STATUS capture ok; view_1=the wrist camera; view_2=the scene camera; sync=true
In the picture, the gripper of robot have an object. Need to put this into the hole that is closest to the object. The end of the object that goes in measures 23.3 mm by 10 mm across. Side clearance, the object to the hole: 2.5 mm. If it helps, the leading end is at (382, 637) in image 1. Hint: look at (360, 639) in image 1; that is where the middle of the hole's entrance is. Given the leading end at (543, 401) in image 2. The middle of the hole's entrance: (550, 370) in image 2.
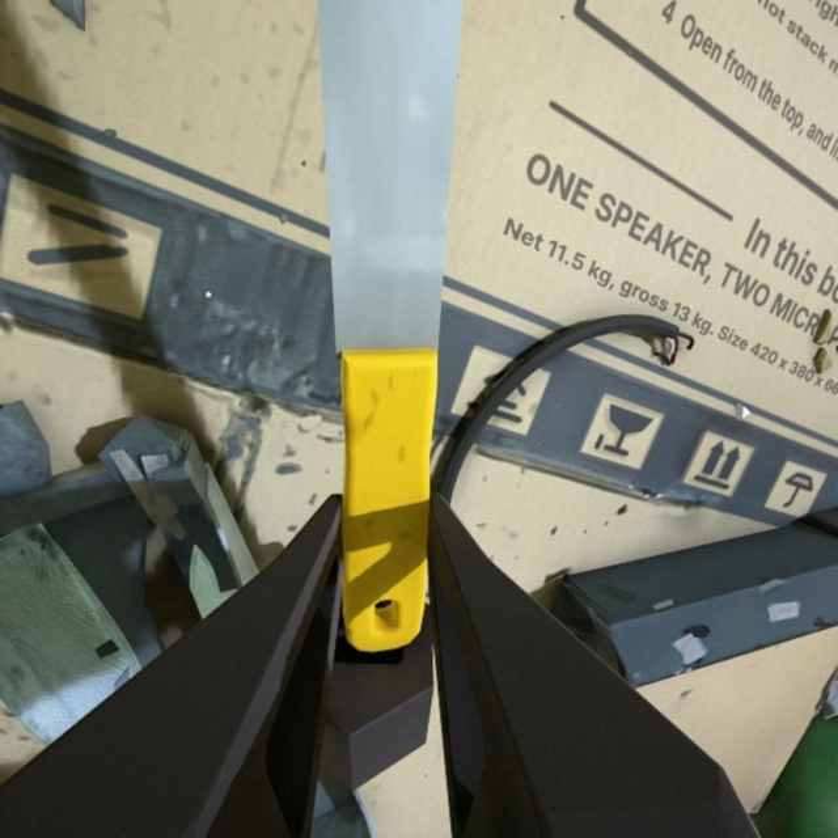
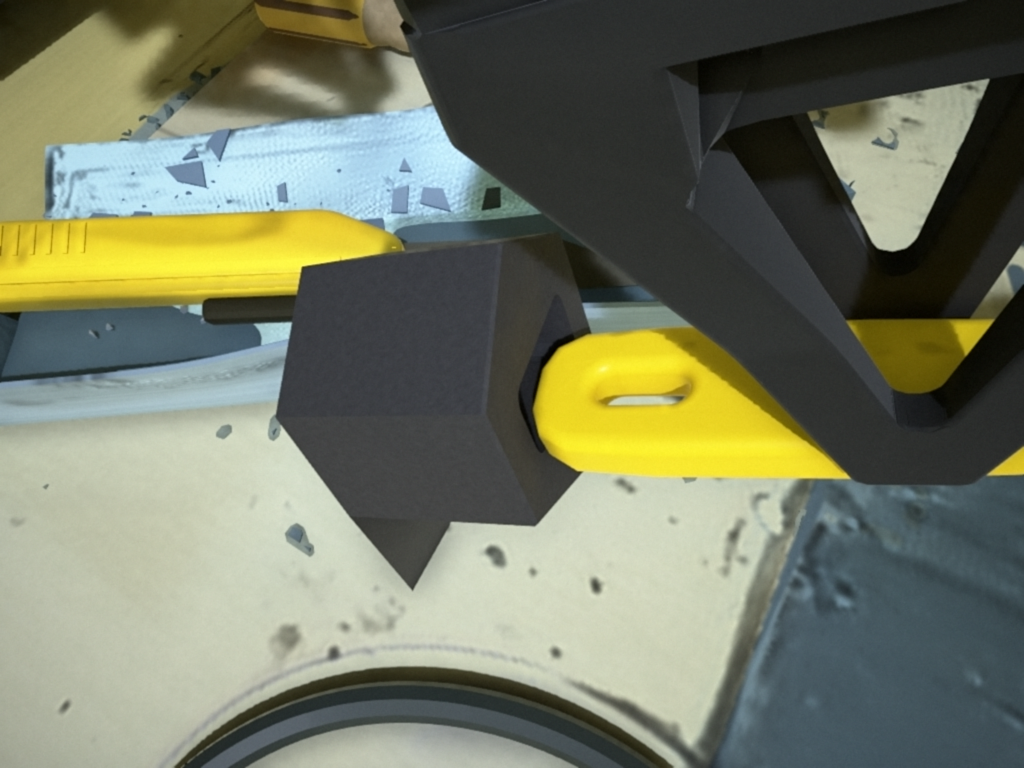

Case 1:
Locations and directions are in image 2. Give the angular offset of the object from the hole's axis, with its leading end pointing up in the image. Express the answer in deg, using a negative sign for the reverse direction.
0
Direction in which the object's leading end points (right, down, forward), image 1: [-0.06, 0.85, 0.52]
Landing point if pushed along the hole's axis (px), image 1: (382, 638)
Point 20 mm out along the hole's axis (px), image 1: (359, 601)

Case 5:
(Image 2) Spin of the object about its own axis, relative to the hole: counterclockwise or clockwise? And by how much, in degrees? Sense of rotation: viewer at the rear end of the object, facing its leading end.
Counterclockwise, 11 deg

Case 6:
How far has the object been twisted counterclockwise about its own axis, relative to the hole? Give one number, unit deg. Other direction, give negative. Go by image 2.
11
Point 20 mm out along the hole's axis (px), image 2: (663, 366)
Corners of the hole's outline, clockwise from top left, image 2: (557, 287), (578, 349), (541, 461), (514, 398)

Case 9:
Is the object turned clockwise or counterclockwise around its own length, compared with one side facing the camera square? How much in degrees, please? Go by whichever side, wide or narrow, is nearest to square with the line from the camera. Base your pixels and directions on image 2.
Clockwise, 34 deg

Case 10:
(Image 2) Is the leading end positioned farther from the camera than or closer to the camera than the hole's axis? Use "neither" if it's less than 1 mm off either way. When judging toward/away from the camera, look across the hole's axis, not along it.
Closer
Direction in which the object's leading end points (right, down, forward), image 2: [-0.91, 0.02, 0.41]
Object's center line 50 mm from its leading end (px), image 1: (385, 527)
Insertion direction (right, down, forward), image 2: [-0.91, 0.03, 0.41]

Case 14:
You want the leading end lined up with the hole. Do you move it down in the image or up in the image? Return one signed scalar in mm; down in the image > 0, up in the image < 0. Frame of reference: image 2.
-5.2

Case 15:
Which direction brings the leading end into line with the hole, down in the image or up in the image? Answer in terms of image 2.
Up
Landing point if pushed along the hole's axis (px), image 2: (541, 401)
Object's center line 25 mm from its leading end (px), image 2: (693, 399)

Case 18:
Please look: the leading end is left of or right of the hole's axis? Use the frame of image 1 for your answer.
Right

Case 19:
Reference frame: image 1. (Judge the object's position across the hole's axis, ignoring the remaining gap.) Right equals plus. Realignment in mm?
-7.0 mm
